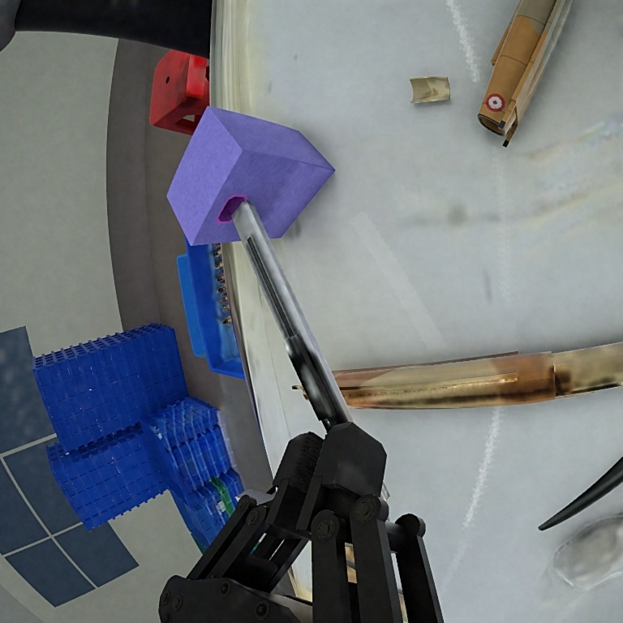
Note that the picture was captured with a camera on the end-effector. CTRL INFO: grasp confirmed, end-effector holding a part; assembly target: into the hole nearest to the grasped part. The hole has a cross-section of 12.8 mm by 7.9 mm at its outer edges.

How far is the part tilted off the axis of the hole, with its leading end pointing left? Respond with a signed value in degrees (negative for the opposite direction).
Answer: -8

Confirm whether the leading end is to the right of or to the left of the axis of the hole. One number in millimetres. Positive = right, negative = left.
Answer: 3.2

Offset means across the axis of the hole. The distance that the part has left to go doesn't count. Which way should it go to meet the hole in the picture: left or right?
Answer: Left

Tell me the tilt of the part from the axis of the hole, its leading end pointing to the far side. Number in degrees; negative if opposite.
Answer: -1

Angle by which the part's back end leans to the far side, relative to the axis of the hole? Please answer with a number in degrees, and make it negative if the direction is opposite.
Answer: 1

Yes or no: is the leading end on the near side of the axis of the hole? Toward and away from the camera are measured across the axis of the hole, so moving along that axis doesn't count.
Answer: yes

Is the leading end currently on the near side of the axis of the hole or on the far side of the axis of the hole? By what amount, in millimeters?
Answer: near side, 2.5 mm

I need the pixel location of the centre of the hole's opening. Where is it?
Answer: (231, 209)

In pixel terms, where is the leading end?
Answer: (241, 209)

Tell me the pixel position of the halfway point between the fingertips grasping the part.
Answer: (340, 428)

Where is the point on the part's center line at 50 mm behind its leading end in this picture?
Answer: (297, 335)

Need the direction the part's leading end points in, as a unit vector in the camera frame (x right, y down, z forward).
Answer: [-0.42, -0.89, 0.19]

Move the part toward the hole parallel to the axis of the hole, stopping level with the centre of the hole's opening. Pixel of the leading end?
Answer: (236, 201)
